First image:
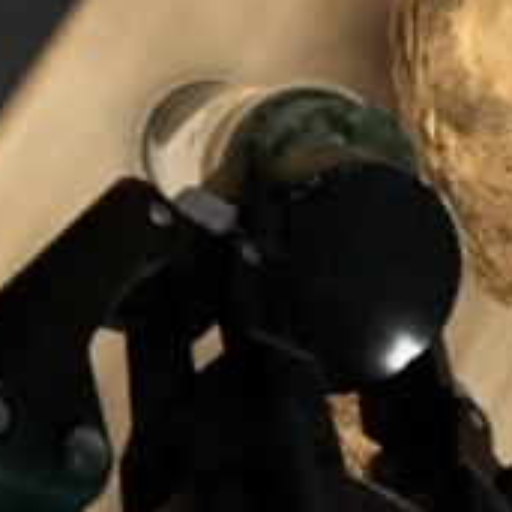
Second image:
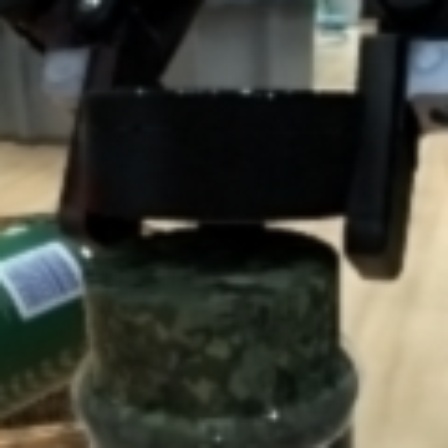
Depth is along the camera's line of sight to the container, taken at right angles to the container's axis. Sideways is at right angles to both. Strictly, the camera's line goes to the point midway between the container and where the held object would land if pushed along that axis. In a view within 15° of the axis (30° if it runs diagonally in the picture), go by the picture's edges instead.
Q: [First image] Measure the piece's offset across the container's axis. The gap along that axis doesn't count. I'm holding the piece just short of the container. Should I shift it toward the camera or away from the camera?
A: I should shift it away from the camera.
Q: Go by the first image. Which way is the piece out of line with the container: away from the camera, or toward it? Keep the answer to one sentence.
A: It is out of line toward the camera.
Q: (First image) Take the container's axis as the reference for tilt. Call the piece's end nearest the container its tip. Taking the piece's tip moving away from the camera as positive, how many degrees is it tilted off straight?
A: 2°
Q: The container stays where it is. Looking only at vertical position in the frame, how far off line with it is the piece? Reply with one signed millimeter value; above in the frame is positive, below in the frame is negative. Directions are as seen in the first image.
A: -14 mm
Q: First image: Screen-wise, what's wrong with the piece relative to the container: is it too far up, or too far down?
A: It's too far down on the screen.
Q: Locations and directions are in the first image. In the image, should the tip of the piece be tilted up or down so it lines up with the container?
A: down
